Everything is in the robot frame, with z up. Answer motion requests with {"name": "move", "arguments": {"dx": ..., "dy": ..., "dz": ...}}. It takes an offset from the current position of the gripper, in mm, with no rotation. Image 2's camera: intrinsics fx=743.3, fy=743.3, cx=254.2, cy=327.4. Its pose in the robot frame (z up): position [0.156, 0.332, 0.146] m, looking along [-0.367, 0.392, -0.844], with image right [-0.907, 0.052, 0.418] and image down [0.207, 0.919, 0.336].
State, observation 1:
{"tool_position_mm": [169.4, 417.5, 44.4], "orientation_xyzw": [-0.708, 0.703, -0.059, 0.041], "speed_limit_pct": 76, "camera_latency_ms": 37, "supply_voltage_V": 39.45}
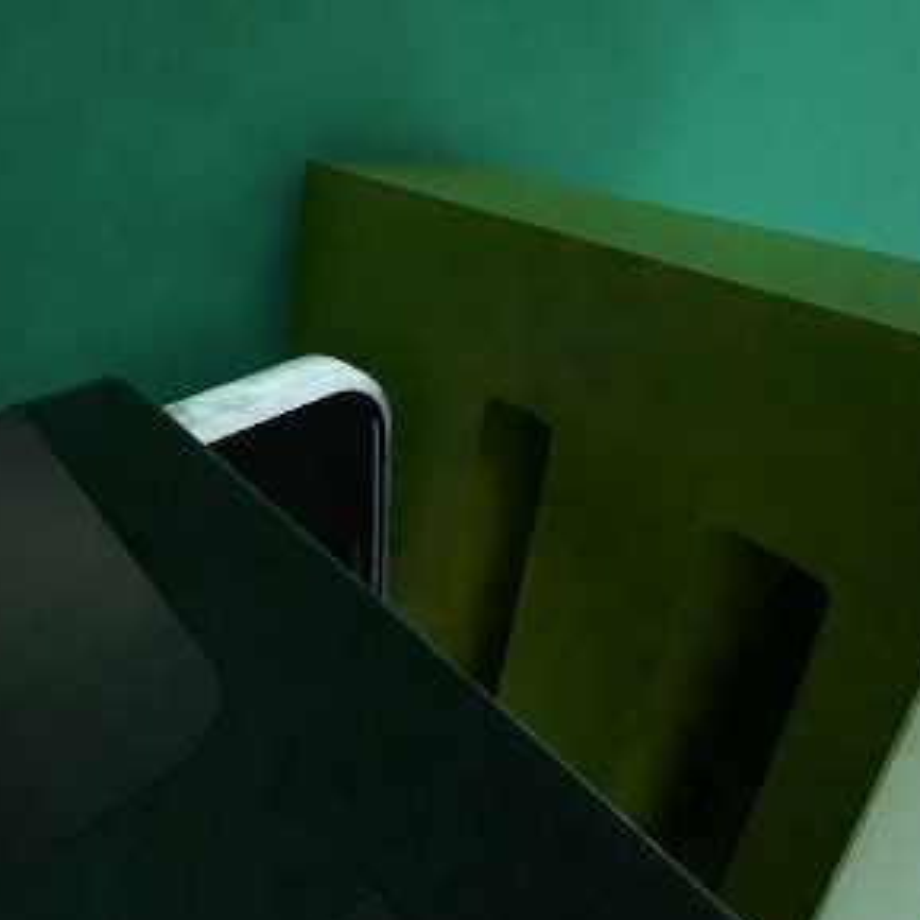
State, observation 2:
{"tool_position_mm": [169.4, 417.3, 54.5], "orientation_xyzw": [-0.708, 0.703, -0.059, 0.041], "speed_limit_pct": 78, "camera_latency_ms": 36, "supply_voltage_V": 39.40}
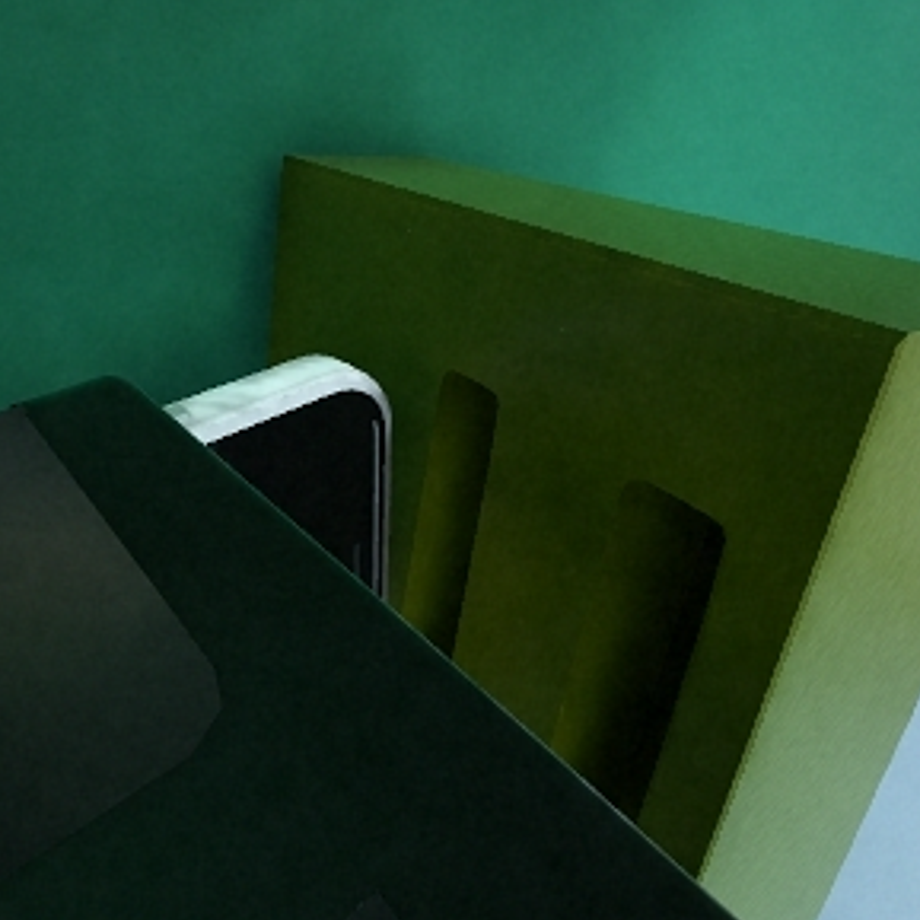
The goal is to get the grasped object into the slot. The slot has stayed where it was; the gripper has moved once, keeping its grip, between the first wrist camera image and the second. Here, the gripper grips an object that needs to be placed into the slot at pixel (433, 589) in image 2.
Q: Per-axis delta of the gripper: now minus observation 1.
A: [0.0, -0.2, 10.1]

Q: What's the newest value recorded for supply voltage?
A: 39.40 V

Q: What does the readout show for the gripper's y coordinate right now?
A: 417.3
